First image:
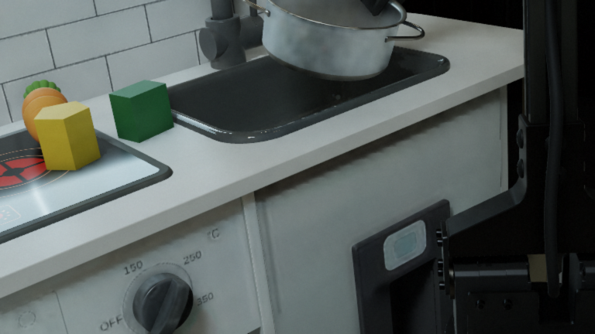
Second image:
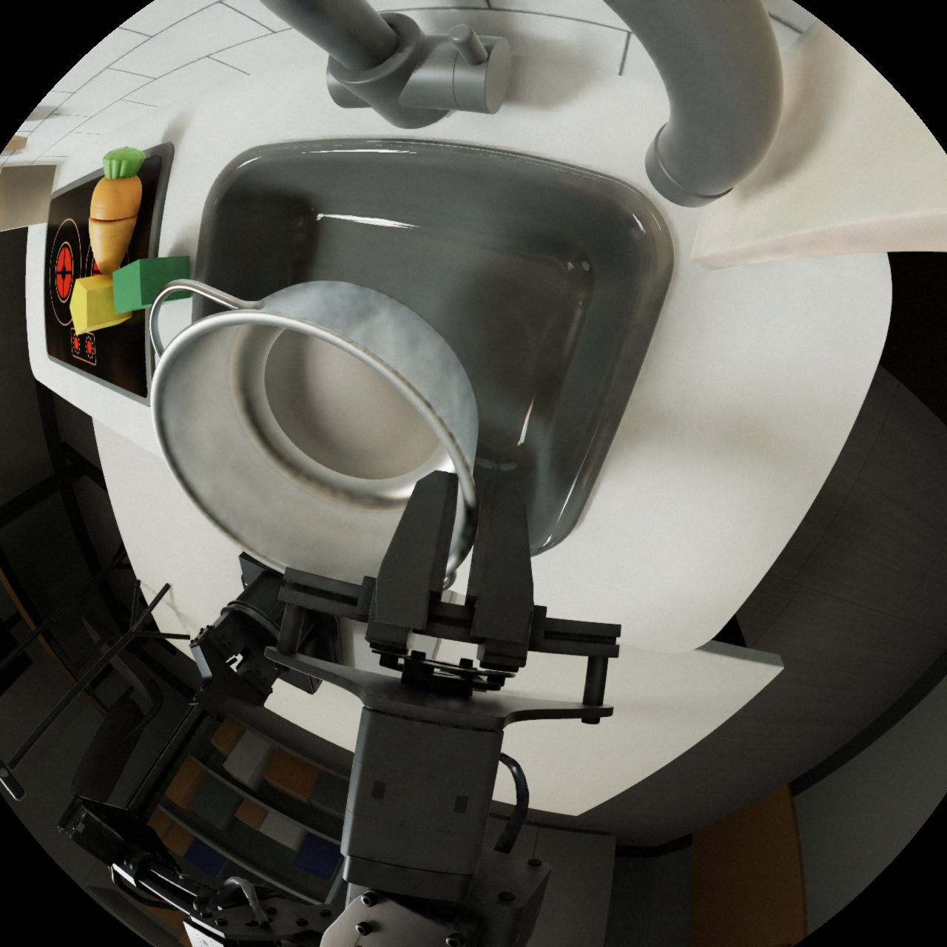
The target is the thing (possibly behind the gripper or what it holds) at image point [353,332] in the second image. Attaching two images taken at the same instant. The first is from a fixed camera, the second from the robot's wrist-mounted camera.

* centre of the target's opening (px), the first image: (297, 78)
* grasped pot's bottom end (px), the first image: (324, 57)
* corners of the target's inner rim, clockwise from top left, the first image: (141, 96), (332, 35), (454, 60), (246, 139)
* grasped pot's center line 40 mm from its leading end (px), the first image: (332, 14)
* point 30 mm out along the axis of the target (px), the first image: (293, 45)
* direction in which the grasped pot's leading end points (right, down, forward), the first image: [-0.16, 0.85, 0.50]
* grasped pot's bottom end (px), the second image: (348, 405)
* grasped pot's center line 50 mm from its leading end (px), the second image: (292, 488)
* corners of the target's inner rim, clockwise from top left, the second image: (217, 161), (669, 210), (540, 563), (198, 432)
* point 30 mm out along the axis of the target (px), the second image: (315, 341)
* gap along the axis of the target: 19.7 mm
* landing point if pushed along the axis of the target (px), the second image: (370, 393)
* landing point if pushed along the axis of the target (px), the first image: (326, 79)
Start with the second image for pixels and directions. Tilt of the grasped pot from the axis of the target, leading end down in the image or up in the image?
up
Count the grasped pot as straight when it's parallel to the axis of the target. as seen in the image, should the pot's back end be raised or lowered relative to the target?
it should be raised.
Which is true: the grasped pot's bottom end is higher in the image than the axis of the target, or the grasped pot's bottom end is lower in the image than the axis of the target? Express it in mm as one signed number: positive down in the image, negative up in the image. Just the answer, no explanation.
28.7
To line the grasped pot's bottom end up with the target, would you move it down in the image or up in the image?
up
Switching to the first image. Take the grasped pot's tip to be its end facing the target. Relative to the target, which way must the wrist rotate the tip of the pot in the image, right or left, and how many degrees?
Right, 16 degrees
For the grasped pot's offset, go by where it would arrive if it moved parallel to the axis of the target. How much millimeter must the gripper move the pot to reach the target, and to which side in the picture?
25.7 mm to the left
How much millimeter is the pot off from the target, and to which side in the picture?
25.7 mm to the right
